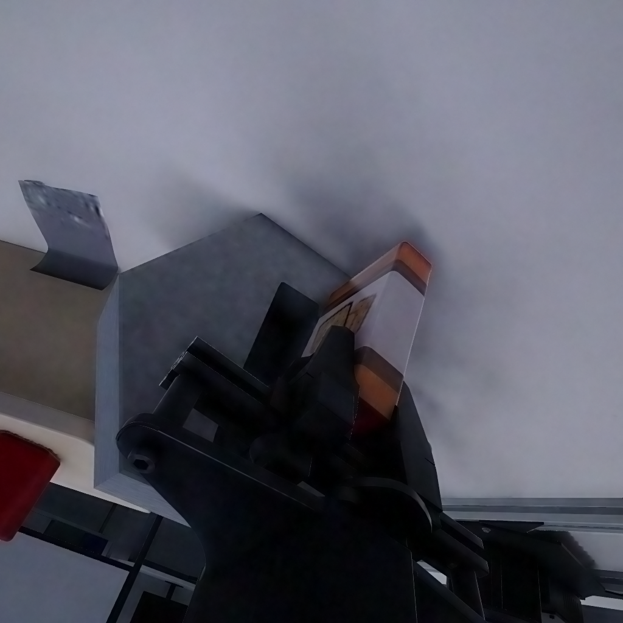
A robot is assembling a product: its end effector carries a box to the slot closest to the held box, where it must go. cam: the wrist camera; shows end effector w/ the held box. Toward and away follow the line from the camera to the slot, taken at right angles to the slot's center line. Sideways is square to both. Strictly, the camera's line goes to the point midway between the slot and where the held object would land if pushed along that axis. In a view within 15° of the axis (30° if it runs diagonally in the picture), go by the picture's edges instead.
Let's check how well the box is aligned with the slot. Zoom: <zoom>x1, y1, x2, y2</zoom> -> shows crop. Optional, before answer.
<zoom>170, 230, 510, 570</zoom>
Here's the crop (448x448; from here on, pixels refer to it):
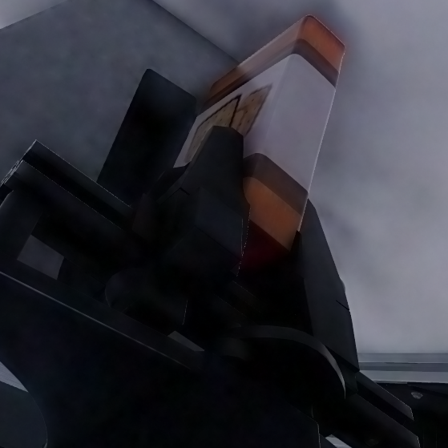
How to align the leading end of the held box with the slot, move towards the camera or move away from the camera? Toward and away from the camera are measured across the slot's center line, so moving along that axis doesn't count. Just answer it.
Towards
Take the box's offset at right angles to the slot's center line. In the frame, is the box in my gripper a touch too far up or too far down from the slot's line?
down
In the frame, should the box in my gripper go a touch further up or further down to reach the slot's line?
up
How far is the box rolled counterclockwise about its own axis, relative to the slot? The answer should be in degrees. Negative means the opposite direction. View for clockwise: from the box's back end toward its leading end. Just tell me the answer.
-6.5
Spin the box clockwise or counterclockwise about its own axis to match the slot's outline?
Counterclockwise
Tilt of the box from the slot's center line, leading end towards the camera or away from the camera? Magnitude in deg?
Away, 0.3 degrees
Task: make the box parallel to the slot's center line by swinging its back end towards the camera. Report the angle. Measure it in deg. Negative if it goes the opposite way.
-0.3
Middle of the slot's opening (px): (138, 176)
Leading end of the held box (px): (194, 176)
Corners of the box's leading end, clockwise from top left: (210, 84), (245, 112), (172, 294), (125, 262)
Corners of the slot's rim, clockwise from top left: (145, 64), (198, 99), (127, 321), (51, 285)
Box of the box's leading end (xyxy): [125, 84, 245, 294]
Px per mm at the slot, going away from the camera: 2.7
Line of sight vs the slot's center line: 35.1 degrees
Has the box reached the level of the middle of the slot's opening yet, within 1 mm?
Yes
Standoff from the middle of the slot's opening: 0.6 mm
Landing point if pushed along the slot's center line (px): (193, 176)
